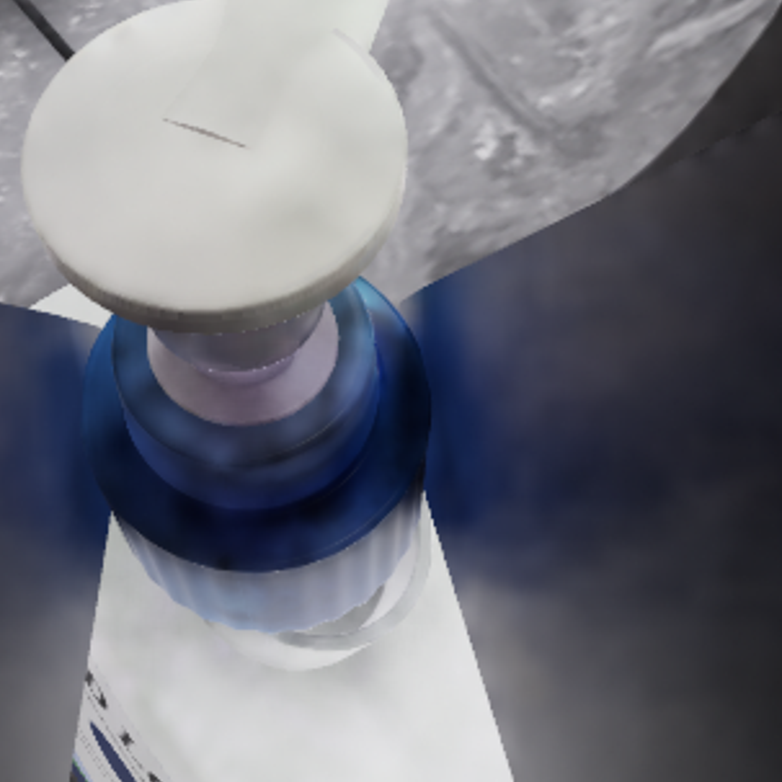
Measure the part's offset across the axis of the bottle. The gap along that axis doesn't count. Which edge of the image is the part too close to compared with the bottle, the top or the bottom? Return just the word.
top

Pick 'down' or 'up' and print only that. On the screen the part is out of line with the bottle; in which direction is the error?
up

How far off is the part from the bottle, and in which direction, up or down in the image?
1.4 mm up

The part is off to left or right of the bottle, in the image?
Left

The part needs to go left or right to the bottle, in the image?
Right

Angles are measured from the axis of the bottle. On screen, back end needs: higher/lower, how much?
Lower, 4°

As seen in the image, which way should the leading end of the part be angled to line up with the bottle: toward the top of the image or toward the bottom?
top

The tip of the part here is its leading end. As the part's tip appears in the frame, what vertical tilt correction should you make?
Tip tilted up

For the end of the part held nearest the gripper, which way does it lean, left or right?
left

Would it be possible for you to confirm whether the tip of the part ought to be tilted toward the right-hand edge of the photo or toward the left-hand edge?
It ought to be tilted toward the left-hand edge.

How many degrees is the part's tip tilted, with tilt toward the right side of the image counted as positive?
15°
